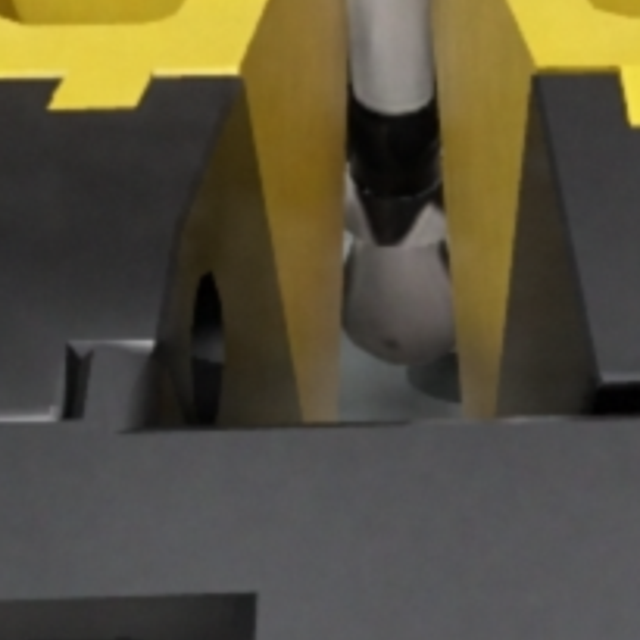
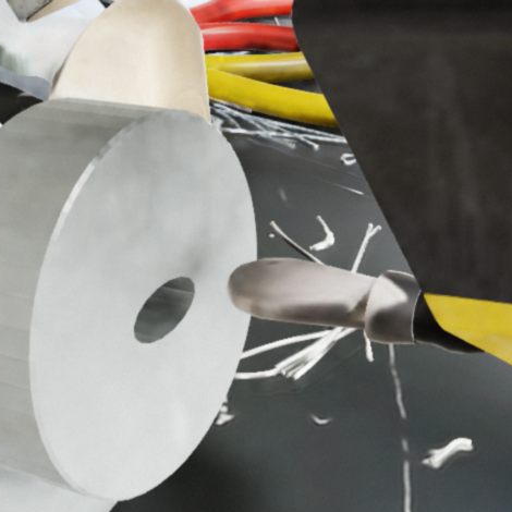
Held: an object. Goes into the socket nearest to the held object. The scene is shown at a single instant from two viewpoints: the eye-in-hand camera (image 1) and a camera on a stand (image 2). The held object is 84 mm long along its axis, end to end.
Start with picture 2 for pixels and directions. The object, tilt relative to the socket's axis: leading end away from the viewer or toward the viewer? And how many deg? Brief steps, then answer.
If it were straight, the object would be seen about 62° from end-on
It's seen about 62° from end-on
Its back end leans 62 - 62 = 0°
Final answer: 0 deg
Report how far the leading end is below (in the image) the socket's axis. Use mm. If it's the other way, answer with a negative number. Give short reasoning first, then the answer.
Leading end at (232, 280), socket at (165, 309)
Gap along the axis ≈ 7.9 mm
Pushed straight in, it lands at (193, 272)
Its miss has a component of 42.0 px toward the top of the picture
Scale that way ≈ 5.77 px/mm
Offset = 42.0 / 5.77 = 7.3 mm
Final answer: -7.3
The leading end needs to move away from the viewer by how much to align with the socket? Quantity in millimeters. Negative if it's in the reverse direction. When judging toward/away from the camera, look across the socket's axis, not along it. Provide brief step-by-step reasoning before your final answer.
Picture 2: leading end at (232, 280), socket at (165, 309)
Picture 1: leading end at (404, 355), socket at (471, 377)
Let g be the gap along the axis, d the offset away from picture 2's camera, and s the offset downward in picture 2
s ≈ -7.3 mm
In picture 2 it looks 10.1 mm out along the axis: 0.85 g + 0.52 d + 0.01 s = 10.1
In picture 1 it looks -9.3 mm across the axis (right is positive): -0.87 d + 0.49 s = -9.3
Solving: g = 7.9 mm, d = 6.6 mm
Final answer: -6.6
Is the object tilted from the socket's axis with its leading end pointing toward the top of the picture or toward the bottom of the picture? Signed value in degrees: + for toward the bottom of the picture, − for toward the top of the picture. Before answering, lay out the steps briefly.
Leading end at (232, 280)
30 mm back along its center line: (396, 308)
If it were straight, that would be at (395, 312)
The difference has a component of 3.4 px toward the top of the picture
At about 6.25 px/mm, that's 3.4 / 6.25 = 0.5 mm
Its back end leans asin(0.5 / 30) = 1° that way, so its leading end points toward the bottom of the picture
Final answer: 1
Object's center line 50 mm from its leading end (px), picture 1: (397, 50)
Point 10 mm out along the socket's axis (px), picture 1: (474, 333)
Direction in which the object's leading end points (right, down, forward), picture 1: [-0.02, 0.56, 0.83]
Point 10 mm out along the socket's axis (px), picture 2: (216, 320)
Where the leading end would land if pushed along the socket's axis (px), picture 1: (404, 390)
